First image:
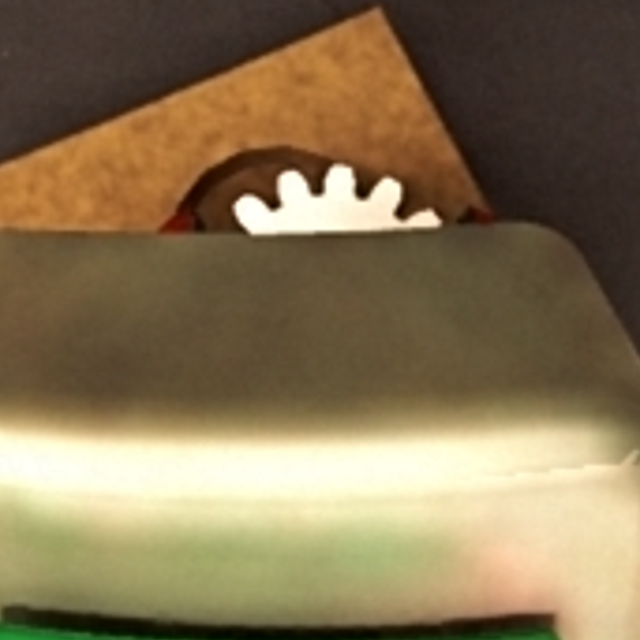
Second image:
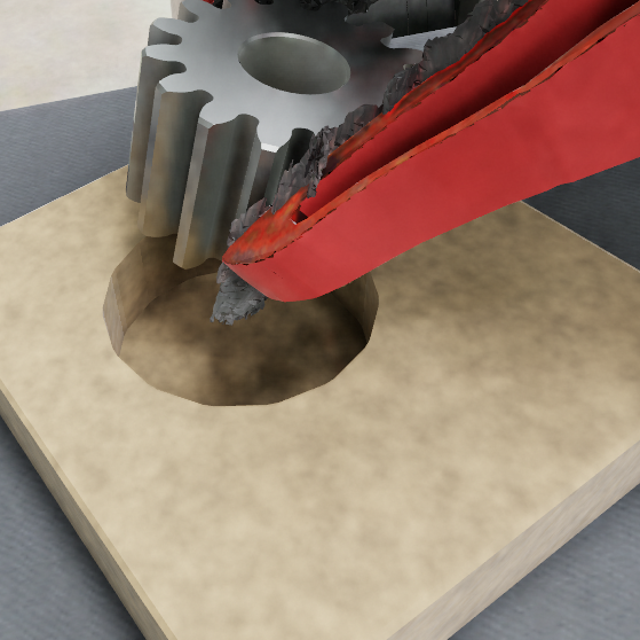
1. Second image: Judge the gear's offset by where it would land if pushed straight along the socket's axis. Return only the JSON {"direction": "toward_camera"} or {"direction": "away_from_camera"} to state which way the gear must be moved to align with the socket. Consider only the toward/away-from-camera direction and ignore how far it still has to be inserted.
{"direction": "toward_camera"}
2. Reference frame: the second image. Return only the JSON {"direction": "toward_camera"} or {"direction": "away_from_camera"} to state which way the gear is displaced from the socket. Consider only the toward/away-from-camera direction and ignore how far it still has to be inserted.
{"direction": "away_from_camera"}
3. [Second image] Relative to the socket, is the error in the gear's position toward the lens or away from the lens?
Away from the lens
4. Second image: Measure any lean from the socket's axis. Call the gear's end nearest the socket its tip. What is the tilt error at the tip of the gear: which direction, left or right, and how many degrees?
Left, 13°
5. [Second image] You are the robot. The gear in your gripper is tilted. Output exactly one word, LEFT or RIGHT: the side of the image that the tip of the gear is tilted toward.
LEFT
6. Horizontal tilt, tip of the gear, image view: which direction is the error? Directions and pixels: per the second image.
Left
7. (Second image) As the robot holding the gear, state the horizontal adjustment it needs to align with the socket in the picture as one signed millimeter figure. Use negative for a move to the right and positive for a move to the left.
+3.9 mm
